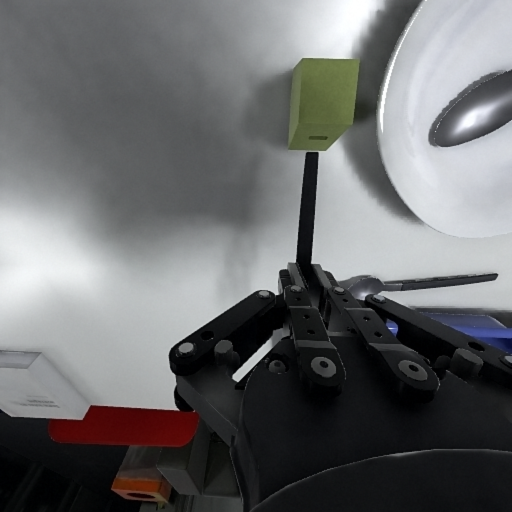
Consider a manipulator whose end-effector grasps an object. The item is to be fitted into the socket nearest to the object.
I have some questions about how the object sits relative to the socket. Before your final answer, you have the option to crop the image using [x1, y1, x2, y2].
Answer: [270, 100, 370, 200]
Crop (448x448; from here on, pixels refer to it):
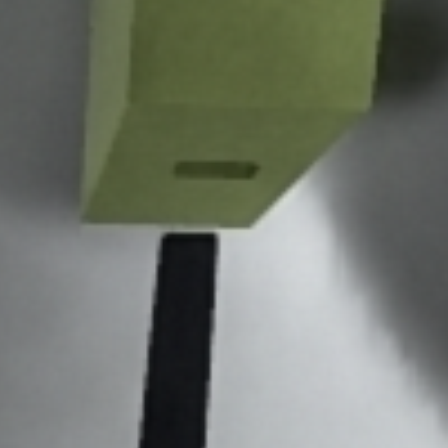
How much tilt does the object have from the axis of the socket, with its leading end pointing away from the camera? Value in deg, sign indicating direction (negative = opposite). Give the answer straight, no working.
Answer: 0
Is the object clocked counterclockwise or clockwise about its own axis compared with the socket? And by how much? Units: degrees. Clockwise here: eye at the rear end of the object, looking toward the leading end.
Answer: Hard to tell from this view: somewhere between 1° counterclockwise and 34° counterclockwise. I'd look again from closer, or from another side.
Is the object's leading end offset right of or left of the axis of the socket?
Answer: Left
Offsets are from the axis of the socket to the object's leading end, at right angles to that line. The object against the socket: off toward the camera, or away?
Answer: toward the camera
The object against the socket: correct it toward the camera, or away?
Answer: away
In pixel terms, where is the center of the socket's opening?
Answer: [215, 169]
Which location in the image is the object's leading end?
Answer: [189, 232]
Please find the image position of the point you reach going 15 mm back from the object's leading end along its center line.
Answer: [180, 338]
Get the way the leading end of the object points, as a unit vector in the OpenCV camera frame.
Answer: [0.04, -0.98, -0.19]
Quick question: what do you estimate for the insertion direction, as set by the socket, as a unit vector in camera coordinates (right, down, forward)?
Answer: [0.04, -0.98, -0.18]
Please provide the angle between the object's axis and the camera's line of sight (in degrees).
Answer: 76
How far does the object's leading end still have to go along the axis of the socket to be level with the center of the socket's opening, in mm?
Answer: 12 mm
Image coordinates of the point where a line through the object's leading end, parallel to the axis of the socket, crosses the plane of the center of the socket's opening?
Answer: [196, 145]
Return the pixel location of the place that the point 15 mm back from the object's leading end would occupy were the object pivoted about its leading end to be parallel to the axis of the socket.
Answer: [181, 338]
